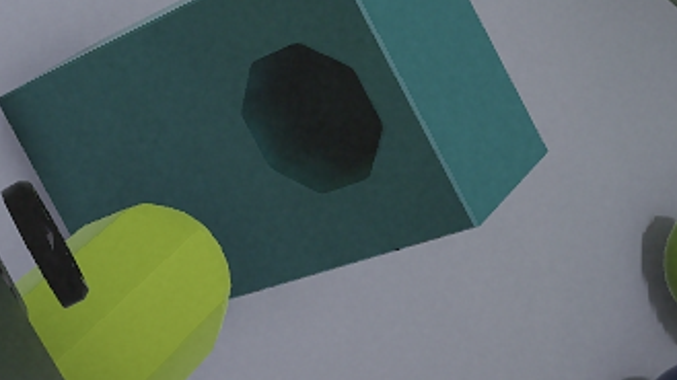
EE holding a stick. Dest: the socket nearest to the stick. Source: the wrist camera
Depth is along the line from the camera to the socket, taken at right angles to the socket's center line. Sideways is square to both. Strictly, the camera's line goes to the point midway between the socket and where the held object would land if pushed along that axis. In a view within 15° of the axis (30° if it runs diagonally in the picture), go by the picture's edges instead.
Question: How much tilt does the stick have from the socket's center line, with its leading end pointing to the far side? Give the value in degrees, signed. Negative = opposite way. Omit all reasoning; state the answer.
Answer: 3
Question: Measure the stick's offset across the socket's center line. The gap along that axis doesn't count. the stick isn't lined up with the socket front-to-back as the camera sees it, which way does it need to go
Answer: forward, toward the camera
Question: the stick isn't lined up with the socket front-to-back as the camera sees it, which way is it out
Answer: back, away from the camera
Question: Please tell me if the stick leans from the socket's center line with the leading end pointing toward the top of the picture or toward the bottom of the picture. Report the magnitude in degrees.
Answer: Up, 3°
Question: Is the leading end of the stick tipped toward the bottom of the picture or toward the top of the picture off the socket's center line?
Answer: Up
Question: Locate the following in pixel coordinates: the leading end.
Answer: [177, 259]
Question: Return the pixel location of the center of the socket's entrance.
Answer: [309, 119]
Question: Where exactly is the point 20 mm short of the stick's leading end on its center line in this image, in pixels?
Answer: [81, 350]
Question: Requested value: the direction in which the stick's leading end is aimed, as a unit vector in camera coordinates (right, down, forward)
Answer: [0.49, -0.36, 0.79]
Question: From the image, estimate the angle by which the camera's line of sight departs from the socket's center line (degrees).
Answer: 39°
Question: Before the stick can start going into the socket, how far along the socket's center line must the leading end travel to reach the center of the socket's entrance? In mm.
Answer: 28.1 mm
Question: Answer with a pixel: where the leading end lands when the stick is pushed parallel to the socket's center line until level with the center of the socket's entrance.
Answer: [299, 160]
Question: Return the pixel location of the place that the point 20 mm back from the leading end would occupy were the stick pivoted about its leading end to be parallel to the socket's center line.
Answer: [69, 347]
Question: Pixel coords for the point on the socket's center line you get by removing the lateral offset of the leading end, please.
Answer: [186, 215]
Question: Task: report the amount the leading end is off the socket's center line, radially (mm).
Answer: 6.6 mm
